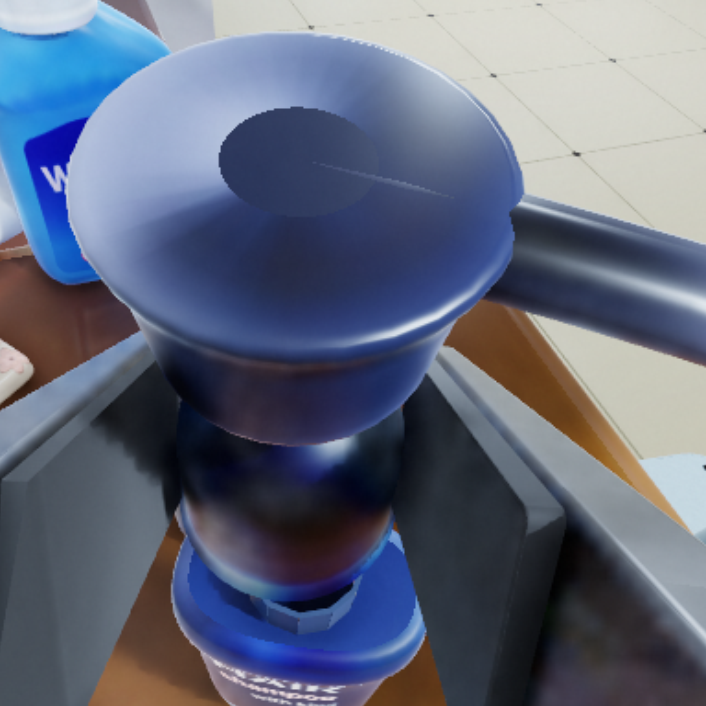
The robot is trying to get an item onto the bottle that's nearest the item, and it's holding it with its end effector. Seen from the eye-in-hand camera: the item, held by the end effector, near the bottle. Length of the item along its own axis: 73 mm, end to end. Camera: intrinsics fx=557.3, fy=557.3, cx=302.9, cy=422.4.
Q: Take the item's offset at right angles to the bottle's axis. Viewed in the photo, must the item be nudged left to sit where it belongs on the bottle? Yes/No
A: No
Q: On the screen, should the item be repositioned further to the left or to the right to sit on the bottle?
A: It should be repositioned further to the right.
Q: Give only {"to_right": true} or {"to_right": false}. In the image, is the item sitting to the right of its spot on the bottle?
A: {"to_right": false}
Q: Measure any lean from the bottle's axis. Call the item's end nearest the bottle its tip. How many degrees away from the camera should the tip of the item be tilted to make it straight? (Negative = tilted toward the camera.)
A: -7.3°
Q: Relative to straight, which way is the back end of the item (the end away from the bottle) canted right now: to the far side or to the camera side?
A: Camera side
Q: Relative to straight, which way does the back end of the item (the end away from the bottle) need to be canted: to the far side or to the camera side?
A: Far side
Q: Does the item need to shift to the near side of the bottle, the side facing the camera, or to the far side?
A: far
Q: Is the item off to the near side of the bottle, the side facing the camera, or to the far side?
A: near
